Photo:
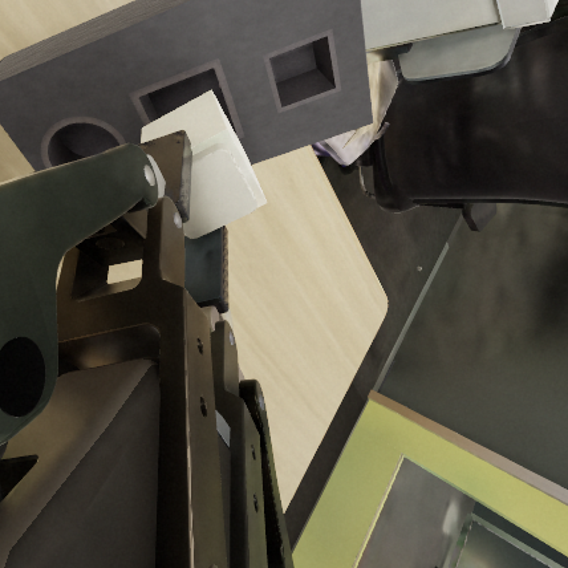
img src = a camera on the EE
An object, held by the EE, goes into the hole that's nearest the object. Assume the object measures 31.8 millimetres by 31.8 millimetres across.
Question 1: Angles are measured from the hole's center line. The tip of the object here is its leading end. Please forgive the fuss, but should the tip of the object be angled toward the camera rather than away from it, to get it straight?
Yes
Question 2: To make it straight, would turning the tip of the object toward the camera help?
Yes
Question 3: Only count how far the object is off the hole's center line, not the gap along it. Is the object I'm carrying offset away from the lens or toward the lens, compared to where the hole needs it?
It's offset toward the lens.
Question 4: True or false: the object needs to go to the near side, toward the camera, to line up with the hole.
False
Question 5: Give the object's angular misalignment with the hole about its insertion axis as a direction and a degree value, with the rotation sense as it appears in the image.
anticlockwise 8 deg
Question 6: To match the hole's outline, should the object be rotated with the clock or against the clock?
with
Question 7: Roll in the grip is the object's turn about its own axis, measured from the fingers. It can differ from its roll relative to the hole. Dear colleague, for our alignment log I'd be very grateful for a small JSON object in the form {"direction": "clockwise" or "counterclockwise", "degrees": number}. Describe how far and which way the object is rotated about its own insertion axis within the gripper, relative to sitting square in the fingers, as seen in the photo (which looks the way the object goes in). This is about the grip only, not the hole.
{"direction": "counterclockwise", "degrees": 7}
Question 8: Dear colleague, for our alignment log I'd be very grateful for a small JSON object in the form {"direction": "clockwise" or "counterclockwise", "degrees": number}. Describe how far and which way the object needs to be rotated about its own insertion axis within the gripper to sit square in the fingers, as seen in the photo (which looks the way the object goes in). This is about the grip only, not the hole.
{"direction": "clockwise", "degrees": 7}
